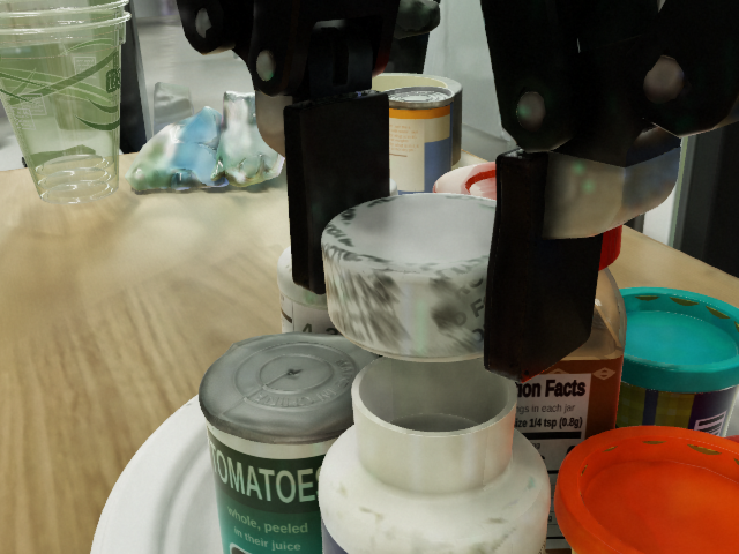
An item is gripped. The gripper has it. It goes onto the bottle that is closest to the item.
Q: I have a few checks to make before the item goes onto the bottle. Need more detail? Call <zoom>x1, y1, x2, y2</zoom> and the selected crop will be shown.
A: <zoom>290, 180, 600, 490</zoom>
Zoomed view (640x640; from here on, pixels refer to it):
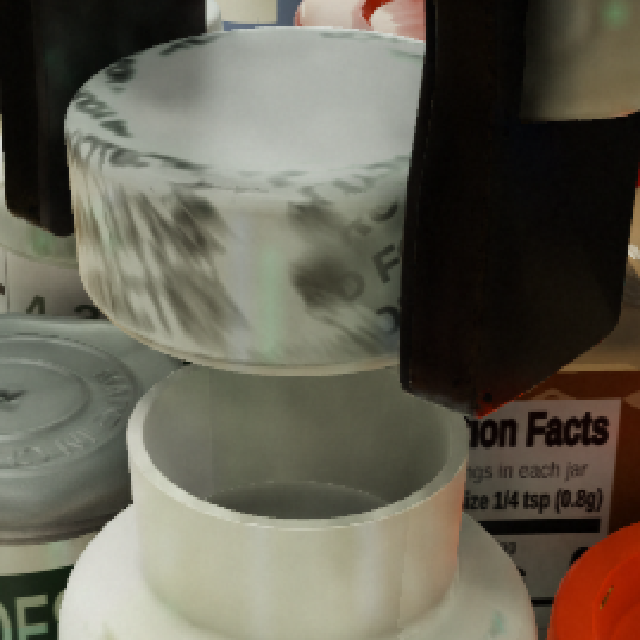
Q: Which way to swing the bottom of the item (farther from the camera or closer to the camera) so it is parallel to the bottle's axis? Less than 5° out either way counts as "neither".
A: neither
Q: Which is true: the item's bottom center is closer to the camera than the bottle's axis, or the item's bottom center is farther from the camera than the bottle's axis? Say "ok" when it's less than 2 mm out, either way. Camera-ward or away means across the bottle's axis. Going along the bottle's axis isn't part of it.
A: Farther
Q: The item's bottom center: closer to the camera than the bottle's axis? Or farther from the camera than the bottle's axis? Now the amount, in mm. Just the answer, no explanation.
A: Farther, 3 mm
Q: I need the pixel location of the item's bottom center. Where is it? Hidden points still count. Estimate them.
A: (293, 273)
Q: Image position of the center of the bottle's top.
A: (296, 427)
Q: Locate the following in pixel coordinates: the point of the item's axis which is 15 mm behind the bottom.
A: (292, 119)
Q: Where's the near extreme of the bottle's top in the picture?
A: (296, 529)
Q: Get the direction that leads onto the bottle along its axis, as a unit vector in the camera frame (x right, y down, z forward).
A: [0.03, 0.91, 0.41]
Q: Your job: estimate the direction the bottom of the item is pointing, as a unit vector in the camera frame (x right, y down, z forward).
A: [0.04, 0.90, 0.43]
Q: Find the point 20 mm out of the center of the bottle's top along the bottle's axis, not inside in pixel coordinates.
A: (297, 230)
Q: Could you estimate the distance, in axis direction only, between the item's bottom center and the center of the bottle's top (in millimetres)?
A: 14 mm
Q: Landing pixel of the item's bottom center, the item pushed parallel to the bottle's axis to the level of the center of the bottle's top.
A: (293, 411)
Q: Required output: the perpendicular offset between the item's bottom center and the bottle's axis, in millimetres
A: 3 mm
